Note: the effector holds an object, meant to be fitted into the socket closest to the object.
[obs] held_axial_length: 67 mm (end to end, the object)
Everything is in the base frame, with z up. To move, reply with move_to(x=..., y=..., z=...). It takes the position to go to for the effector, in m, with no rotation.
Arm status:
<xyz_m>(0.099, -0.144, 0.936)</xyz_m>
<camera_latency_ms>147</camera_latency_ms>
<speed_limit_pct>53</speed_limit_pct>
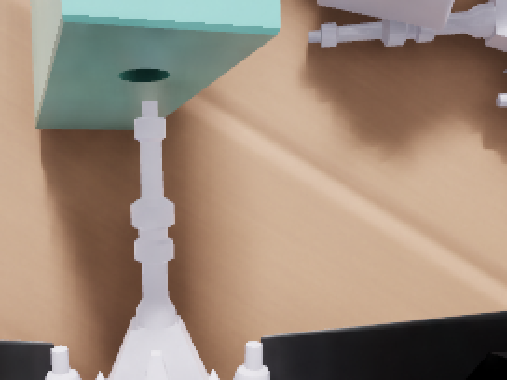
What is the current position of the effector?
(0.099, -0.144, 0.936)
